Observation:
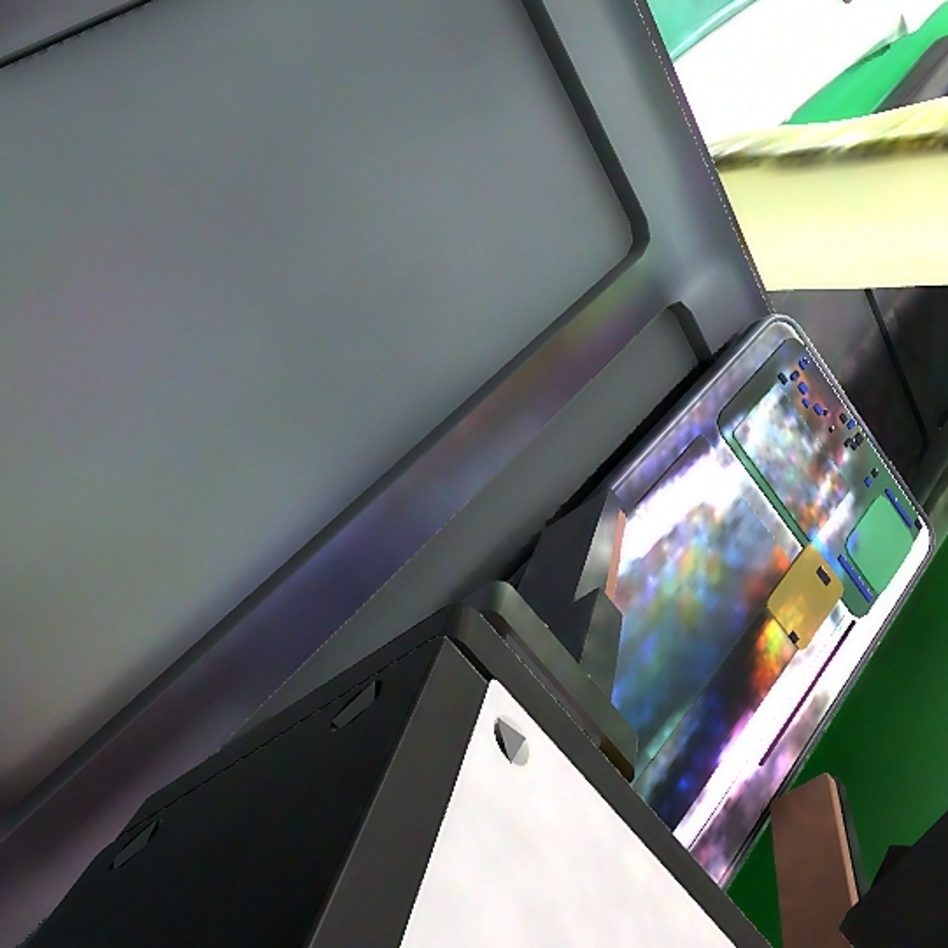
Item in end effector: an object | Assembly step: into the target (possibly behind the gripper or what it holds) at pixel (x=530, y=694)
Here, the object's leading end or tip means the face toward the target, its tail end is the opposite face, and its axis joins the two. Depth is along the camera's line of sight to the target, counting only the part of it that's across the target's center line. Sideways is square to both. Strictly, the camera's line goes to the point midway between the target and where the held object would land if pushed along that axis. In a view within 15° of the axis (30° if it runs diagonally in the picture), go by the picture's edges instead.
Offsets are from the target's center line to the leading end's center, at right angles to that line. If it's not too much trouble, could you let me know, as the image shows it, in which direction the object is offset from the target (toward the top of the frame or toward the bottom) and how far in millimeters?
Toward the top of the frame, 13.0 mm
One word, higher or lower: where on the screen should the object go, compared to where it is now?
lower
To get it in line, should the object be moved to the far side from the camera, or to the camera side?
To the camera side, 22.9 mm.
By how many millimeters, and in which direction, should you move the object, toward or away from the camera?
22.9 mm toward the camera
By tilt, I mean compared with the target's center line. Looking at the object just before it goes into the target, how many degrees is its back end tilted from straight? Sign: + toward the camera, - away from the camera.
+13°
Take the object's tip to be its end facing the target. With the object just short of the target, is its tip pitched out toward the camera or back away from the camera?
Back away from the camera
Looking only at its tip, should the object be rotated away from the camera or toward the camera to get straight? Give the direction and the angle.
Toward the camera, 13°
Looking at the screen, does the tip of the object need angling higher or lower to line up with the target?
Higher
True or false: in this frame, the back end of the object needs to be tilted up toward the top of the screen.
False
